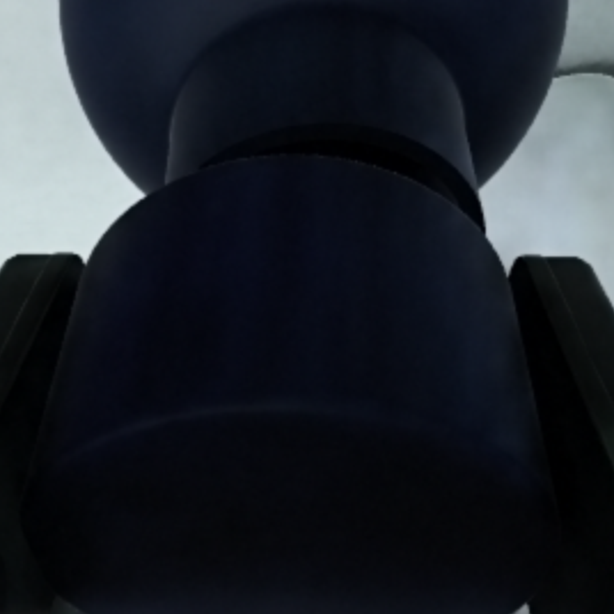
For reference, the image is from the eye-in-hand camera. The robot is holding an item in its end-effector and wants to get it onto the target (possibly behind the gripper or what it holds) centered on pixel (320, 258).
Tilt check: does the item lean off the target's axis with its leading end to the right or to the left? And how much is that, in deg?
1° right

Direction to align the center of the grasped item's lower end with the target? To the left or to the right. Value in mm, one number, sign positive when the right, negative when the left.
3.2

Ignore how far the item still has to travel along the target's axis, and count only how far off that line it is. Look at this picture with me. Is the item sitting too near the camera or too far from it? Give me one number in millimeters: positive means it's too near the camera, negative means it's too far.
+3.5 mm

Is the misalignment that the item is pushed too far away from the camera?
No

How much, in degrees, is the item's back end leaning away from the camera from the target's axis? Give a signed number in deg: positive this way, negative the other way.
-4
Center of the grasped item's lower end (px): [291, 327]
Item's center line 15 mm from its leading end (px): [288, 452]
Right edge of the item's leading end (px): [509, 326]
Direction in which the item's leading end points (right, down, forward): [0.04, -0.75, 0.66]
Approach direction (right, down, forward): [0.02, -0.79, 0.61]
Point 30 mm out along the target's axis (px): [329, 497]
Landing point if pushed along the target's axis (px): [291, 236]
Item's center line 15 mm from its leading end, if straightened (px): [293, 457]
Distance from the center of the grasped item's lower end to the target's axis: 4.8 mm
